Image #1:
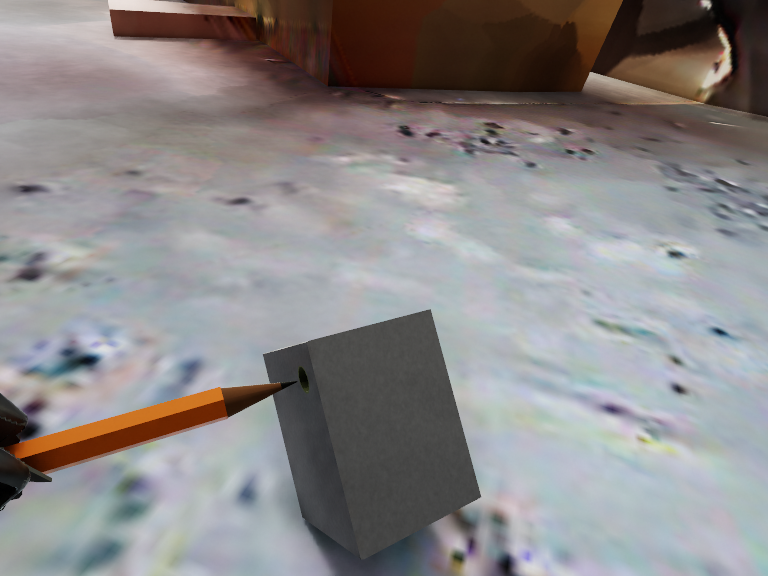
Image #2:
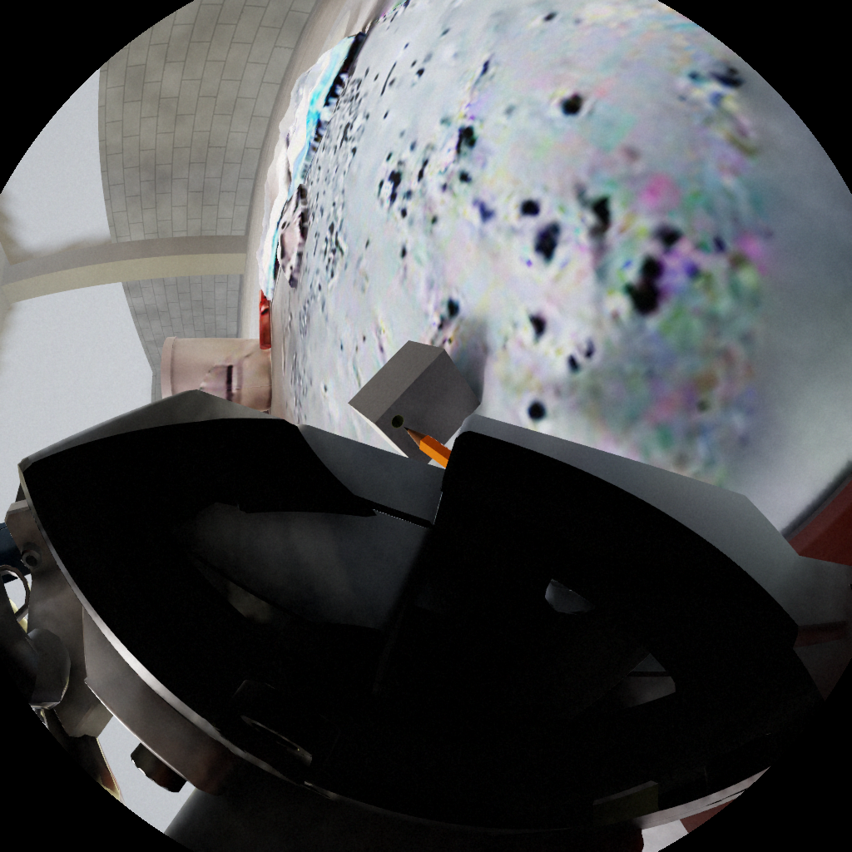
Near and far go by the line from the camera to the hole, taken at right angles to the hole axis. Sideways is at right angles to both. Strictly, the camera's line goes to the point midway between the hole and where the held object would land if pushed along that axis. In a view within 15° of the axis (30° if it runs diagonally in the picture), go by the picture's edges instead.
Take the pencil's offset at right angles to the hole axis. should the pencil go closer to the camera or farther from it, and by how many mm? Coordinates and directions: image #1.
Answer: closer to the camera, 5 mm
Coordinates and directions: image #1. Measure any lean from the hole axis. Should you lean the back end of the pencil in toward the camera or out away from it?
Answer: toward
